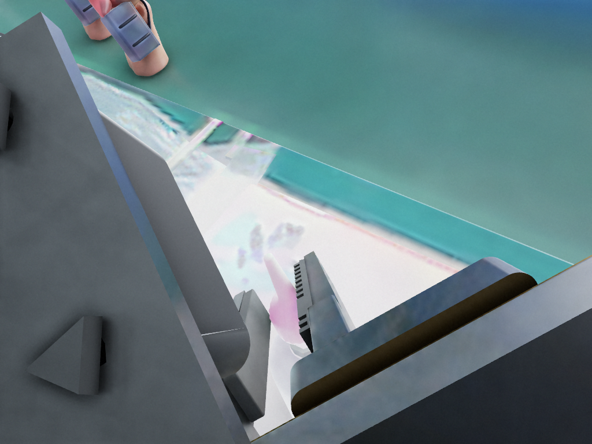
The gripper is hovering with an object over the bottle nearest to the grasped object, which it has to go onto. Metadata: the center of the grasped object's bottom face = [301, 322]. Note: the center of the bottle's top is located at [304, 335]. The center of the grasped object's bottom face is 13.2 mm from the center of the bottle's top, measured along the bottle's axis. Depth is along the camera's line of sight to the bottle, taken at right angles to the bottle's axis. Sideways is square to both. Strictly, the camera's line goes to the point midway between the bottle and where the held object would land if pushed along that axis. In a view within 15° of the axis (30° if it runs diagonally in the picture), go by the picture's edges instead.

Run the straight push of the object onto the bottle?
No. Tilt the object's top 7 deg toward the camera, pivoting on its bottom. Move the object 0.9 mm left and 1.6 mm away from the camera. Then slide it straight on.

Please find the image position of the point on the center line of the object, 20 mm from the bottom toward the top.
[282, 287]

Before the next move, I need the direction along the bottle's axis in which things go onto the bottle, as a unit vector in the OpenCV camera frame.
[0.22, 0.58, 0.78]

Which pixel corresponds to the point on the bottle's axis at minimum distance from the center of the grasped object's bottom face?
[296, 319]

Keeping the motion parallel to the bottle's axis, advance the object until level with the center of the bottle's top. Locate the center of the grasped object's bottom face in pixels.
[309, 337]
